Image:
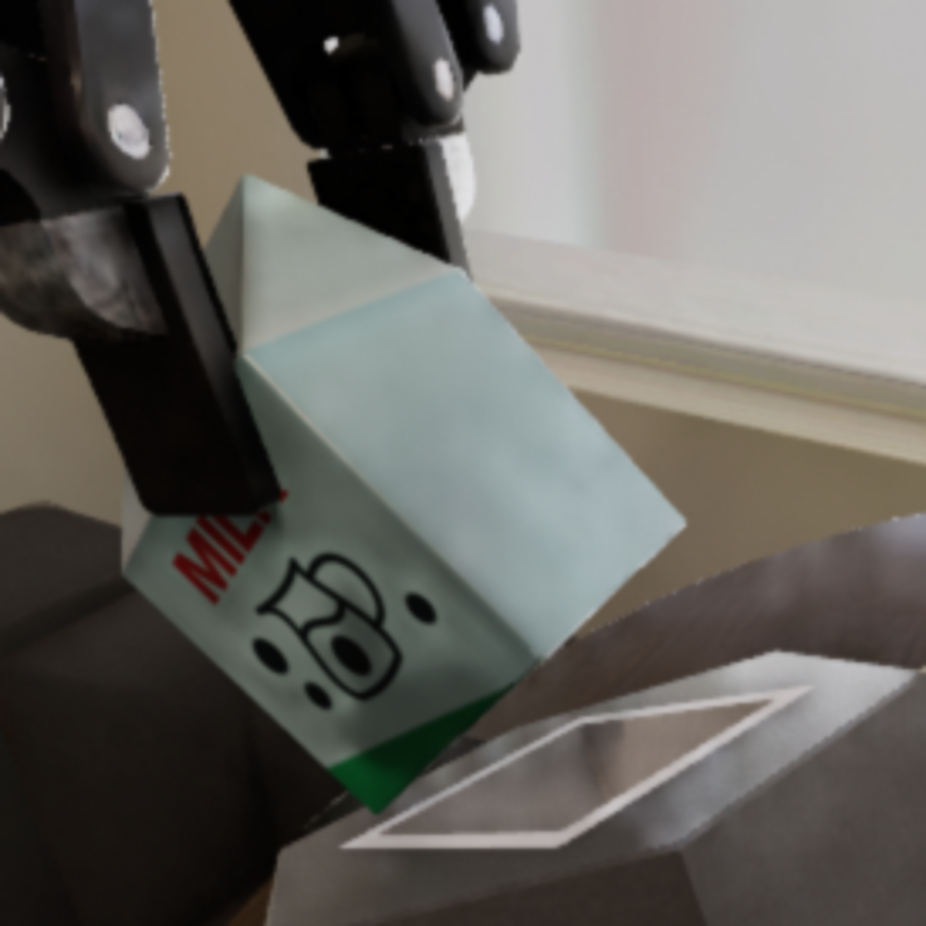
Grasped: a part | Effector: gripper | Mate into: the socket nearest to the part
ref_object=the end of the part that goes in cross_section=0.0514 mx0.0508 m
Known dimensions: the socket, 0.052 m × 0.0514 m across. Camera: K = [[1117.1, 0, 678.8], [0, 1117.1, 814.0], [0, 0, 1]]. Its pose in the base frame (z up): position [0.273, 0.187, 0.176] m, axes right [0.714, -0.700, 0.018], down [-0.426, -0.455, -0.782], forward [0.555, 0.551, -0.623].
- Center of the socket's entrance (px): [573, 768]
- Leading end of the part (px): [535, 670]
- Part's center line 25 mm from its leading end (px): [425, 557]
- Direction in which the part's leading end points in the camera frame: [0.68, 0.70, 0.20]
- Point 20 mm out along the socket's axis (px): [530, 656]
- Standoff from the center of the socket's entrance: 17 mm
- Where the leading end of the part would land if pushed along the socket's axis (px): [572, 767]

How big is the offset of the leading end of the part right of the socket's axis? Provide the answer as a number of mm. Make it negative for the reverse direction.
0

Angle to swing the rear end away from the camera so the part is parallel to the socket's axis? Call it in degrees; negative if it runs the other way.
-6

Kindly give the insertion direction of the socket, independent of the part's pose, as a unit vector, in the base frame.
[0.00, -0.48, -0.88]

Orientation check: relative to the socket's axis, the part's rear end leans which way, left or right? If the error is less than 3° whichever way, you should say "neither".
Left

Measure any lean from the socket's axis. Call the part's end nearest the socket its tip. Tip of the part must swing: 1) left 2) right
1

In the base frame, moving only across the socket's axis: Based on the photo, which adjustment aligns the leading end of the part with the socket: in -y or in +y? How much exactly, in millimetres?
1 mm -y

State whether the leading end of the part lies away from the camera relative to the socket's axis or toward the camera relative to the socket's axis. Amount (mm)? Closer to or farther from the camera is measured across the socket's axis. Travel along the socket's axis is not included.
Hard to tell from this view: probably between 8 mm toward and 4 mm away. I'd look again from closer, or from another side.

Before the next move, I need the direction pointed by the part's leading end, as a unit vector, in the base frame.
[0.30, -0.69, -0.66]

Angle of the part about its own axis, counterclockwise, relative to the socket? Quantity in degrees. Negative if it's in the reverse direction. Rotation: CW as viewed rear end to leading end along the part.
+12
